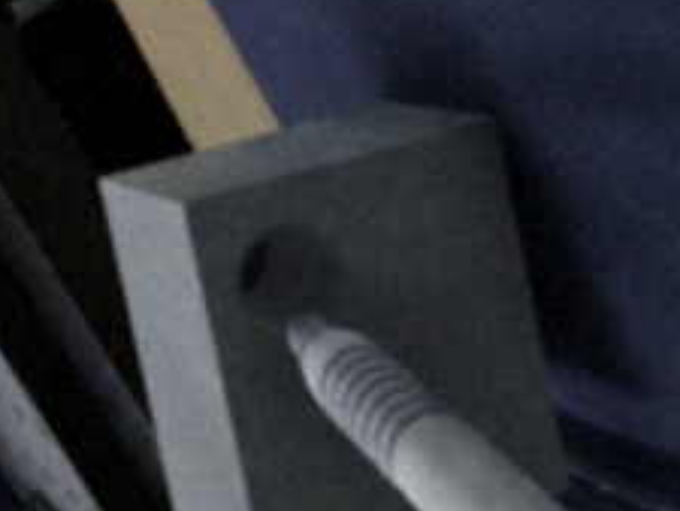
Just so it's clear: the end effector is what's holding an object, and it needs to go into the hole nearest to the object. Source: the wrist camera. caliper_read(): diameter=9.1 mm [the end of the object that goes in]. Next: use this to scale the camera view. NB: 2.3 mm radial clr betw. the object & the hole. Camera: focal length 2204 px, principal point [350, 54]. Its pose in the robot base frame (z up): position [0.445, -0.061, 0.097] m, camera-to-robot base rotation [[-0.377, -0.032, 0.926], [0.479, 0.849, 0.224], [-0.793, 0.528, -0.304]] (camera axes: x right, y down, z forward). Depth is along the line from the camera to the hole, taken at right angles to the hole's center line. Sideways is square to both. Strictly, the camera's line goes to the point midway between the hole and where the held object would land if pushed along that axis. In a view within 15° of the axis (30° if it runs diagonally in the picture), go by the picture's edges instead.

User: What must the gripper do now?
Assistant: Swing the object's back end 7° toward the top of the picture and 4° further from the camera, pivoting on its leading end. Shift the object 5.3 mm toward the top of the picture. Then push it straight in.
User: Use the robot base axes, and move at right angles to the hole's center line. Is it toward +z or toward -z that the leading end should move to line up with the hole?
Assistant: -z
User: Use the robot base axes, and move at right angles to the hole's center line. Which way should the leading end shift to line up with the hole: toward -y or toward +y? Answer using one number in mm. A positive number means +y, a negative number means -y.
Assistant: -3.5
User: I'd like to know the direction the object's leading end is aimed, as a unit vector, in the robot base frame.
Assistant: [0.99, -0.02, -0.14]
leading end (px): [302, 330]
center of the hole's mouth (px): [292, 278]
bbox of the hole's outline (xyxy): [238, 222, 344, 335]
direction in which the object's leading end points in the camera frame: [-0.27, -0.12, 0.95]
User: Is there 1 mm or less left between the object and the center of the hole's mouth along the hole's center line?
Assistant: no
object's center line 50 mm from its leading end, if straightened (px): [487, 406]
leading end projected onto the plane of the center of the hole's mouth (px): [279, 320]
